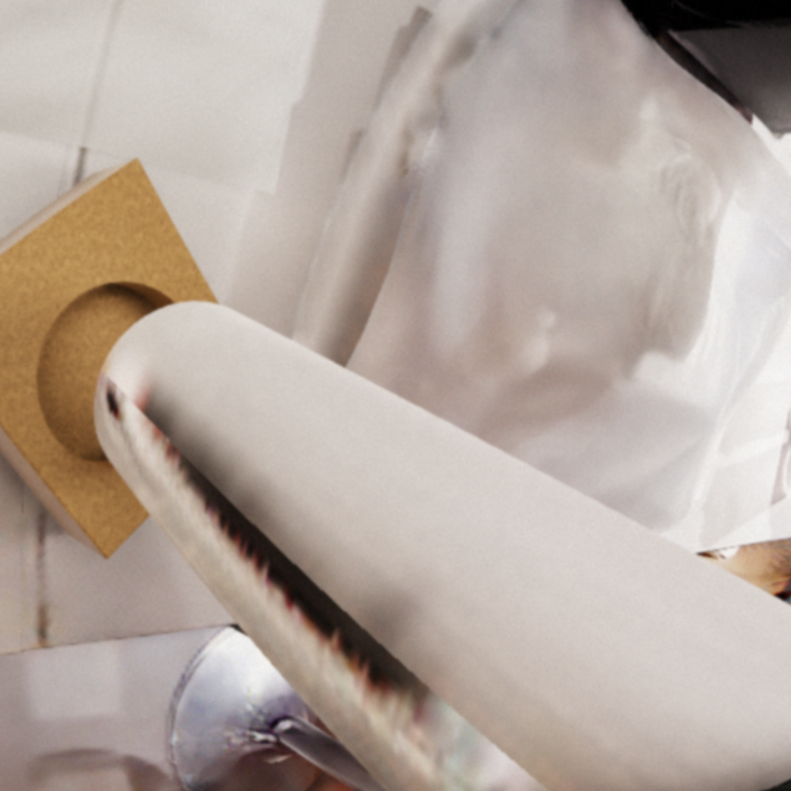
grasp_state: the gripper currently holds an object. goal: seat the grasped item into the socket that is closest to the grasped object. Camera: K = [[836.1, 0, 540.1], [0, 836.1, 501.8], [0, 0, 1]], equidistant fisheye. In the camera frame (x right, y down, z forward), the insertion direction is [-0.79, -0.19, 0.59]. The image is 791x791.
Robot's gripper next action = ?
Swing the object's tail end 12° up in the image and 5° away from the camera, pivoting on its leading end. Shift the object 3 mm up in the image and 7 mm towards the camera. Then push it straight in.
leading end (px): (186, 398)
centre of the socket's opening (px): (122, 375)
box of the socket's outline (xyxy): [36, 281, 201, 468]
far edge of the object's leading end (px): (269, 415)
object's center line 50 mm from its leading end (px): (250, 451)
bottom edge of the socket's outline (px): (106, 468)
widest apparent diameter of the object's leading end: 197 px
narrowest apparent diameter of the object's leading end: 173 px
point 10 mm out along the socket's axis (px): (134, 377)
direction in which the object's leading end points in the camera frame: [-0.67, -0.38, 0.64]
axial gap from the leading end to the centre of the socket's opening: 38 mm
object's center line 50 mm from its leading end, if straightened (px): (274, 415)
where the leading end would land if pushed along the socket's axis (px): (137, 388)
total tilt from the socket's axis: 13°
